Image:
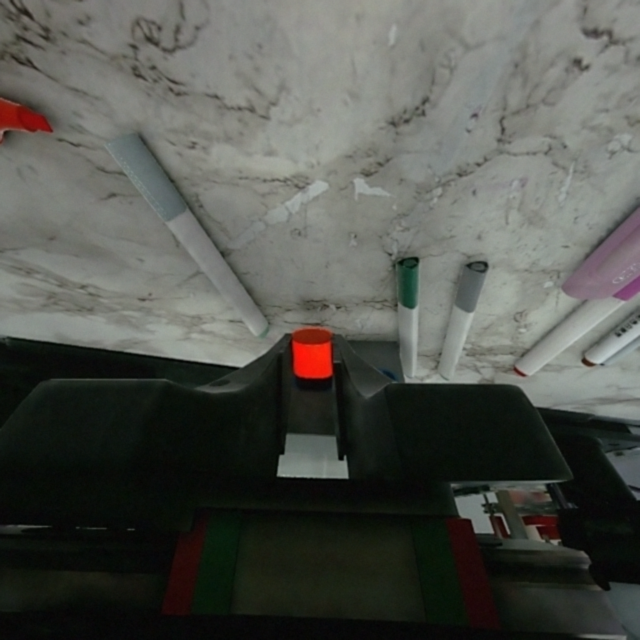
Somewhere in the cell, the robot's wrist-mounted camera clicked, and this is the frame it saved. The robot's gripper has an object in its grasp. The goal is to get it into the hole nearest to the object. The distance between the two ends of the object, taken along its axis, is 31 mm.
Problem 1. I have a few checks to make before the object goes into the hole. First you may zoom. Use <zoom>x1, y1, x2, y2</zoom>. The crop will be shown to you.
<zoom>250, 290, 350, 390</zoom>
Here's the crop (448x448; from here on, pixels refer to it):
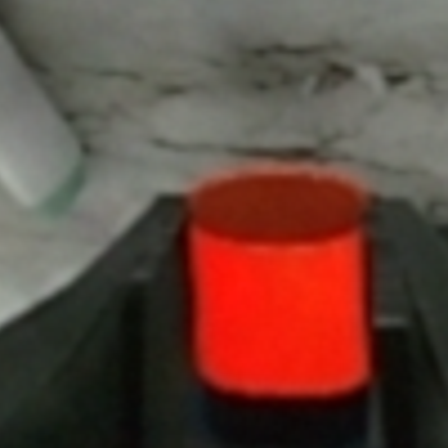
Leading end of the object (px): [287, 349]
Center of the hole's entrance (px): [289, 398]
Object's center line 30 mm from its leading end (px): [278, 209]
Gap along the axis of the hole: 9 mm
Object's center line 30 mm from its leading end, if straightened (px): [277, 229]
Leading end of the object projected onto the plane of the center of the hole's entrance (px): [289, 378]

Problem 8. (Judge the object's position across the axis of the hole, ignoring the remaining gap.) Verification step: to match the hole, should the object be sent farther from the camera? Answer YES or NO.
NO

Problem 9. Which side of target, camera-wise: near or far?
Far.

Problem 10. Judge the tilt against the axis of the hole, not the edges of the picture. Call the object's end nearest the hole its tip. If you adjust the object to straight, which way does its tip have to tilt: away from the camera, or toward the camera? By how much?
Away from the camera, 7 degrees

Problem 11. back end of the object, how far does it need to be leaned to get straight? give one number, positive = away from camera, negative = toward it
-7°

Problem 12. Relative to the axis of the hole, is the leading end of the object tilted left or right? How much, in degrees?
Left, 1 deg
